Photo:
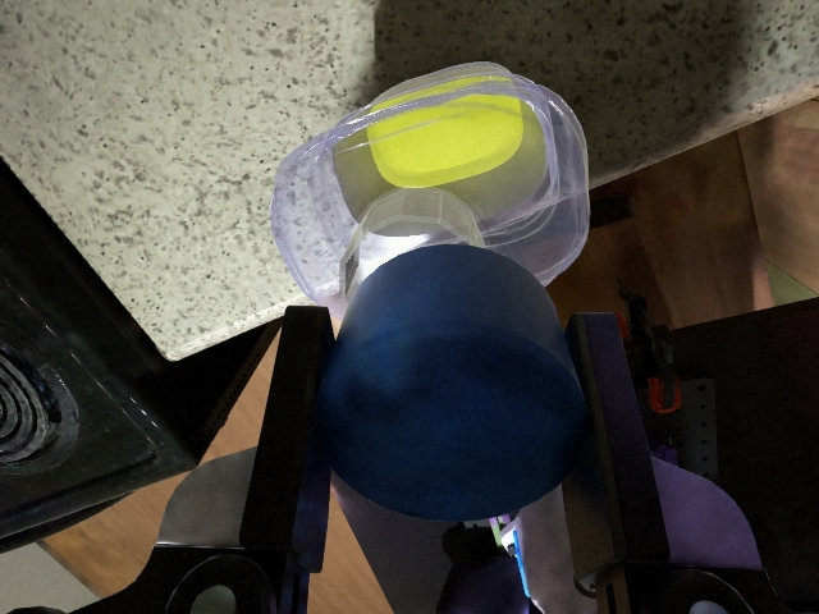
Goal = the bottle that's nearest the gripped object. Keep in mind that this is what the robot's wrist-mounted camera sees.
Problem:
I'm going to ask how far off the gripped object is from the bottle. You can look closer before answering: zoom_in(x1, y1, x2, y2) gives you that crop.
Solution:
zoom_in(270, 110, 660, 500)
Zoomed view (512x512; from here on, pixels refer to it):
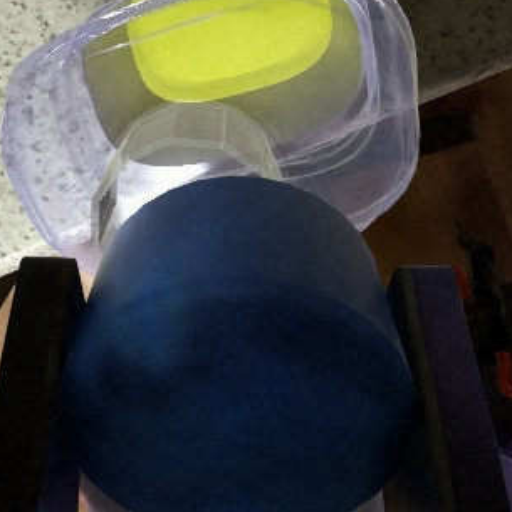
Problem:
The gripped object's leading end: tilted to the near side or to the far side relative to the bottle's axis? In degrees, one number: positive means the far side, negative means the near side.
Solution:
-4
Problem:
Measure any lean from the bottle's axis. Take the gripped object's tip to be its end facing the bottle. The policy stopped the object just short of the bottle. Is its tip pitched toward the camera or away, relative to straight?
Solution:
Its tip is pitched toward the camera.
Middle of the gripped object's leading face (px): [235, 299]
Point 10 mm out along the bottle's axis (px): [184, 258]
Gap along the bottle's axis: 22.7 mm
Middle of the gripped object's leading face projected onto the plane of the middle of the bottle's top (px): [235, 234]
